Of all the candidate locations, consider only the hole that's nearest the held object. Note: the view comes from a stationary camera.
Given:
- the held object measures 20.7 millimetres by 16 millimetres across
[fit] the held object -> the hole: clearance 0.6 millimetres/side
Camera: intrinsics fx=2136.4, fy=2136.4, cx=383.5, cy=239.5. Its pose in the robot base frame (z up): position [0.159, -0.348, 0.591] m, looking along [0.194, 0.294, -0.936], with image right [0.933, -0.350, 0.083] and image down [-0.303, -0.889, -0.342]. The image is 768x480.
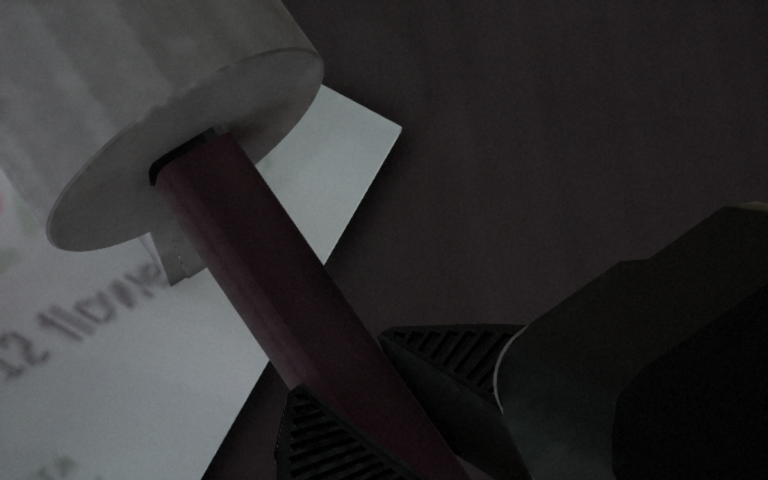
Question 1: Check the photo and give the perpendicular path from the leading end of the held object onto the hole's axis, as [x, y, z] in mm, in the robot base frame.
[0.3, 0.1, -0.5]
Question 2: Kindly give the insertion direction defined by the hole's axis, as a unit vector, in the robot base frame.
[-0.23, 0.97, 0.00]
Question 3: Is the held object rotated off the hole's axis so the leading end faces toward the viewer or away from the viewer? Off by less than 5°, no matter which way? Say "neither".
neither
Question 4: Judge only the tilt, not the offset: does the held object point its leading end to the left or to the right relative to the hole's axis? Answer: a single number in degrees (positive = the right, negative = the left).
0.0
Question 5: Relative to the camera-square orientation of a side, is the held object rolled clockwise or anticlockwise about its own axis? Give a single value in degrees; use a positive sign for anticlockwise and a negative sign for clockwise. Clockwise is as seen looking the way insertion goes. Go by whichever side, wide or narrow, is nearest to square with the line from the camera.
-20.2
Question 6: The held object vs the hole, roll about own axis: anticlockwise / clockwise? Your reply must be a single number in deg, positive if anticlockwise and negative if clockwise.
-9.2
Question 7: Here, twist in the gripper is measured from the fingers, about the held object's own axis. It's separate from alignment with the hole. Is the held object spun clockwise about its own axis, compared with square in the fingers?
yes
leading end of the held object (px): (193, 161)
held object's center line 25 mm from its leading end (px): (252, 247)
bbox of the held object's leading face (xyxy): [153, 131, 232, 191]
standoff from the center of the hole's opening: 2.3 mm
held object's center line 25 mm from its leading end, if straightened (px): (251, 246)
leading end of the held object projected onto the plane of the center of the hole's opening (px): (188, 154)
